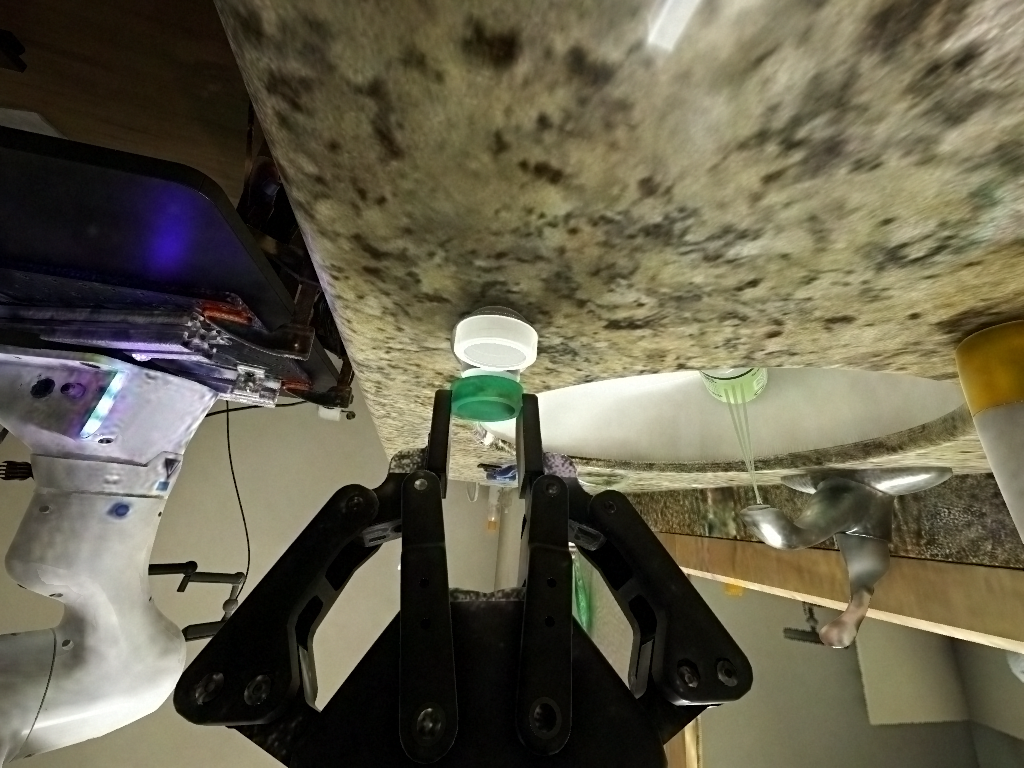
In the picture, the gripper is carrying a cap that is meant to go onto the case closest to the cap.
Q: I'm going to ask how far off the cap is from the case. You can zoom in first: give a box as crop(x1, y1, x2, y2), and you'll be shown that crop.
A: crop(420, 290, 560, 430)
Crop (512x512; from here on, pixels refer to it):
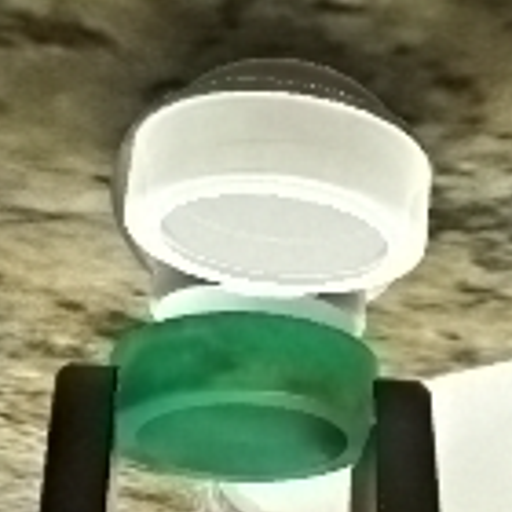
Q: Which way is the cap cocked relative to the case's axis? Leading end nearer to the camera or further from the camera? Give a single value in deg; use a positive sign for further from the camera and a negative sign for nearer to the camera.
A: +6
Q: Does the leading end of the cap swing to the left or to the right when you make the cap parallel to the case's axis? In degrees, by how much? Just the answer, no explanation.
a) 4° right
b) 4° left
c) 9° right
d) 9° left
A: a
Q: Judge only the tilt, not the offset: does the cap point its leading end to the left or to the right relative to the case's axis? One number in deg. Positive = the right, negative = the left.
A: -4
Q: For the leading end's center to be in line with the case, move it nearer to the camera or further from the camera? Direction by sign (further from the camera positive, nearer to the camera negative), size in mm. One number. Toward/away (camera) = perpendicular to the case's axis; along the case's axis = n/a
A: +12.4
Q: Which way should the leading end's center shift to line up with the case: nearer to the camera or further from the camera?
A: Further
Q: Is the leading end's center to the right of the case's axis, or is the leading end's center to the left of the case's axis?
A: Left
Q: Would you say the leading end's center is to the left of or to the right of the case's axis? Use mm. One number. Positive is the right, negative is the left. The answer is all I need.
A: -0.8
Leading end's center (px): (244, 366)
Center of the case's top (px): (256, 320)
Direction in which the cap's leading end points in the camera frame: [0.00, -0.91, 0.40]
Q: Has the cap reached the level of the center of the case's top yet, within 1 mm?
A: No
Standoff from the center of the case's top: 9.9 mm
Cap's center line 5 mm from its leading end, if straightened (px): (240, 409)
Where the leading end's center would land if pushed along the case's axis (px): (253, 285)
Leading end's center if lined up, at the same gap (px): (247, 397)
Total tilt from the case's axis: 7°
